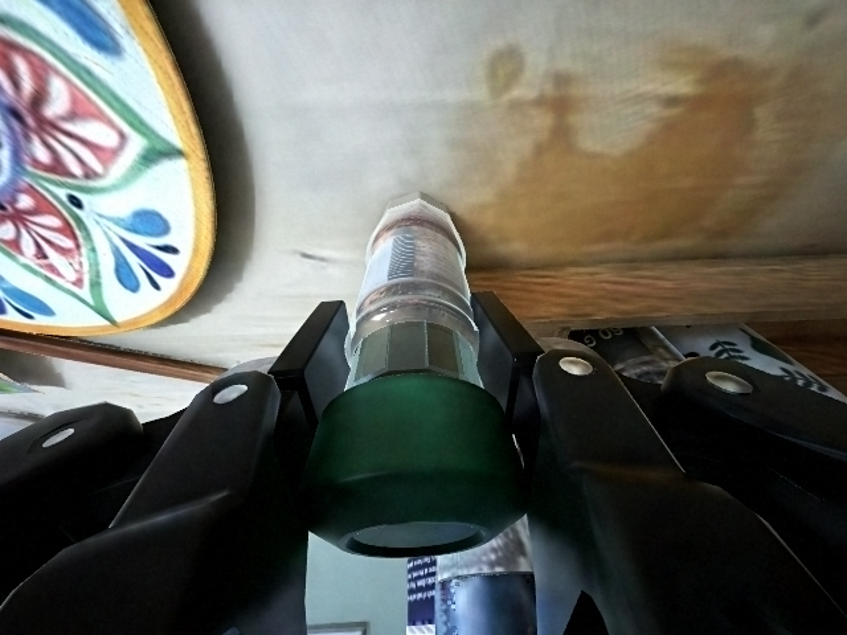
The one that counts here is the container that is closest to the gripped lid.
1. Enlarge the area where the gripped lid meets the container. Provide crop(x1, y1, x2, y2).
crop(250, 290, 550, 590)
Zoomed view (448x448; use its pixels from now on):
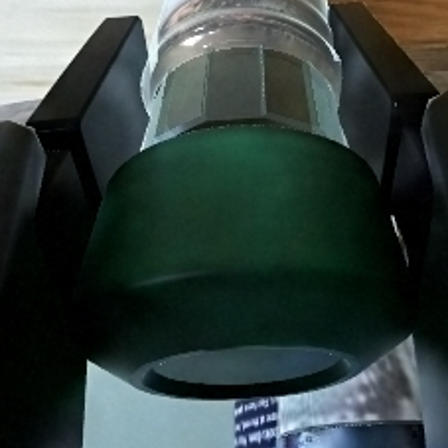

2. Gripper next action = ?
Shift the gripped lid 4 mm to the far side. Then guide it straight on.

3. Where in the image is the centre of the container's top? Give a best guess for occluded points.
(244, 178)

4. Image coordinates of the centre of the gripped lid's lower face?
(244, 208)

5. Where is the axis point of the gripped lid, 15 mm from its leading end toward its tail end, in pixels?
(246, 328)

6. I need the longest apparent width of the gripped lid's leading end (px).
275 px

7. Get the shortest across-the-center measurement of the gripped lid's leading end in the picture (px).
140 px

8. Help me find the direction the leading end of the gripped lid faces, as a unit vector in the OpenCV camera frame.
[-0.05, -0.64, 0.76]

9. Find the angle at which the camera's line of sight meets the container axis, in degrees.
58.8°

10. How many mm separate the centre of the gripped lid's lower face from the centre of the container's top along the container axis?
7 mm

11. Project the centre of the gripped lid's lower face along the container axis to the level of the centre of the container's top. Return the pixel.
(244, 165)

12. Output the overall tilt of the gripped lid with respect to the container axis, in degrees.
1.3°
